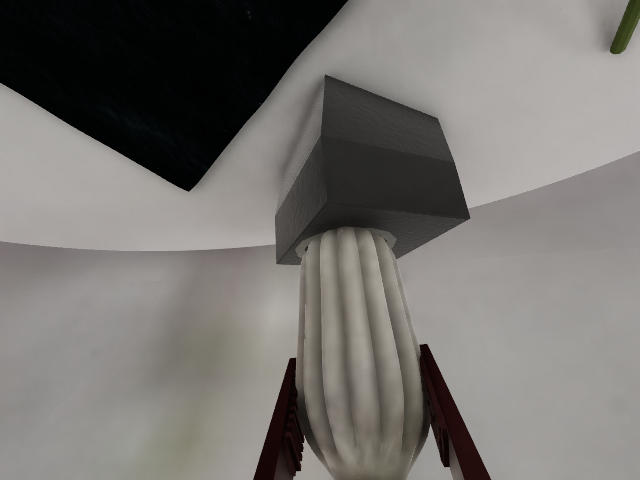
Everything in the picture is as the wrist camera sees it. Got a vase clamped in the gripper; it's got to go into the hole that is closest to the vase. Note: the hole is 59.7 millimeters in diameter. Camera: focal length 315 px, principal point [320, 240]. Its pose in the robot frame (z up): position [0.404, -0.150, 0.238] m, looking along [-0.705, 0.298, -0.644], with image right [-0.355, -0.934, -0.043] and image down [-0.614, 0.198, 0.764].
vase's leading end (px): [346, 249]
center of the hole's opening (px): [345, 248]
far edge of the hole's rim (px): [346, 260]
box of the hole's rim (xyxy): [304, 232, 386, 260]
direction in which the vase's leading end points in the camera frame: [-0.03, -0.76, 0.64]
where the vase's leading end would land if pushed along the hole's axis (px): [344, 235]
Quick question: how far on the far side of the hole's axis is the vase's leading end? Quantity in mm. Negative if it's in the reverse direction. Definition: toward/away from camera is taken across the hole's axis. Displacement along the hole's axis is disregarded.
-24
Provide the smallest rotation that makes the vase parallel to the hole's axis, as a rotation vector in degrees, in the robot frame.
[-4, -18, -1]
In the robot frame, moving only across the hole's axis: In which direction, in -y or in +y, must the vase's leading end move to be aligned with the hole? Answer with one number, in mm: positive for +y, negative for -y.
6
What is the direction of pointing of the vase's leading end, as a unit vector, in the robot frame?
[0.03, 0.07, -1.00]
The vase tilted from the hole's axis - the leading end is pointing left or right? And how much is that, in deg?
right, 0.5°
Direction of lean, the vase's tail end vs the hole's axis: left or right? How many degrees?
left, 0.5°
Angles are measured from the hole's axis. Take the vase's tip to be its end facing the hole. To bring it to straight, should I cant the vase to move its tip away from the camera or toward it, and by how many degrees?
Tip toward the camera, 18.7°
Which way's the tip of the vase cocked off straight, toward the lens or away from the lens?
Away
